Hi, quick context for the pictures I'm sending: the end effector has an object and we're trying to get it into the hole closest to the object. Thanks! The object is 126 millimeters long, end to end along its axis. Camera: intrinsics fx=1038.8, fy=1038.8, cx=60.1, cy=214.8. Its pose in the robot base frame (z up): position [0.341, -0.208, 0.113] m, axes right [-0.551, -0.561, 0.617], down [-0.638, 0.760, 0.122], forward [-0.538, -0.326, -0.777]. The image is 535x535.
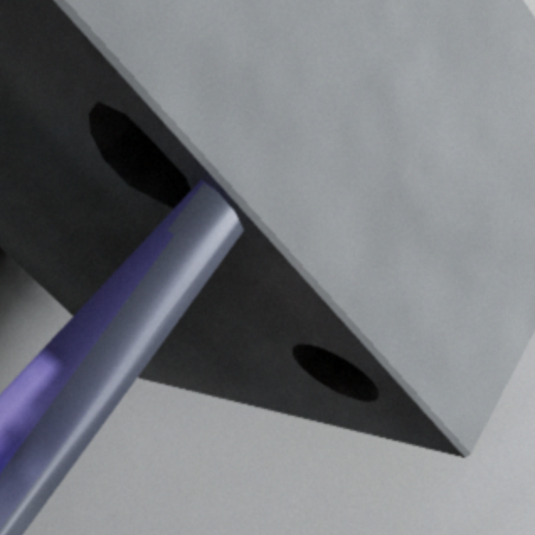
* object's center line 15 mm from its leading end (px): [95, 355]
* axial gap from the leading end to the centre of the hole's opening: 1.2 mm
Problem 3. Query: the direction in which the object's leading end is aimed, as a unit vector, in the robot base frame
[-0.07, -0.99, 0.07]
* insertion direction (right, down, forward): [0.56, -0.76, 0.33]
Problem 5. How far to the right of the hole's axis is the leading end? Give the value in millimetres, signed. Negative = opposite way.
7.5
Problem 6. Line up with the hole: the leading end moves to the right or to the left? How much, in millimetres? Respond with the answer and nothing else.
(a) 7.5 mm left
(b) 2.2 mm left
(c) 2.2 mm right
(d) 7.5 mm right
a
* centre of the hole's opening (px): [136, 161]
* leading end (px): [221, 207]
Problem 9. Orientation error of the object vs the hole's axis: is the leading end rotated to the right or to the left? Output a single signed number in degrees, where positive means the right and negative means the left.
6
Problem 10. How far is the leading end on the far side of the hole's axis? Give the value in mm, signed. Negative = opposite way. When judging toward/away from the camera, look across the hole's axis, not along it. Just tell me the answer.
-4.5
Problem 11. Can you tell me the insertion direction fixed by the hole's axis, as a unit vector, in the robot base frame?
[0.00, -1.00, 0.00]
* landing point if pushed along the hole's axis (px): [229, 195]
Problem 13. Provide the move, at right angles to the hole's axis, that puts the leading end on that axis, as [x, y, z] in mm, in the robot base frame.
[2.9, 0.0, -8.2]
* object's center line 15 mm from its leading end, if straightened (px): [112, 369]
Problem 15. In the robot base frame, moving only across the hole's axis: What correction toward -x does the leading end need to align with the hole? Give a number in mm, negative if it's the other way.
-2.9
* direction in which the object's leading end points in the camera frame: [0.64, -0.70, 0.31]
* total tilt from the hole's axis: 6°
